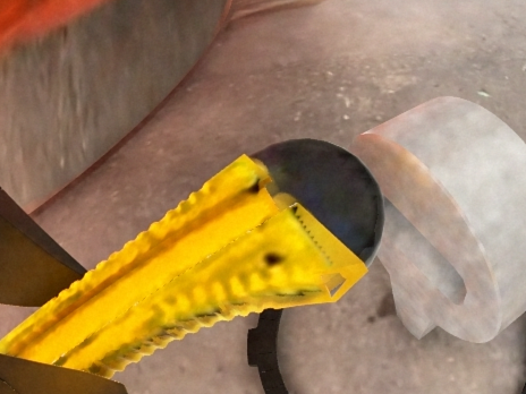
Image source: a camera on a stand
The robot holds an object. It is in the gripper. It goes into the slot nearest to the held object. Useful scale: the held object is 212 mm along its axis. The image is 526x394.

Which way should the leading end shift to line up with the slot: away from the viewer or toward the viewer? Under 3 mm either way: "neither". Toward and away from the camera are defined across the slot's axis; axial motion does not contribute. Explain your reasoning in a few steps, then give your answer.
Leading end at [370, 176], slot at [413, 245]
Gap along the axis ≈ 4.5 mm
Pushed straight in, it lands at [384, 168]
Its miss has a component of 16.3 px toward the viewer
Scale that way ≈ 1.43 px/mm
Offset = 16.3 / 1.43 = 11.4 mm
=> Away
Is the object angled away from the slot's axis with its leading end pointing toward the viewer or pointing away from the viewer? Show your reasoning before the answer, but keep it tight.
If it were straight, the object would be seen about 68° from end-on
It's seen about 74° from end-on
Its back end leans 74 - 68 = 6° away from the viewer, so its leading end points toward the viewer
=> Toward
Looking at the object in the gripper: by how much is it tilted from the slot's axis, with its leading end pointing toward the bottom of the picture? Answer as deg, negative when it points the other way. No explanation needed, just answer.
1
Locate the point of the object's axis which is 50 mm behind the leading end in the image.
[198, 278]
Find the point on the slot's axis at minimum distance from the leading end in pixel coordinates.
[400, 253]
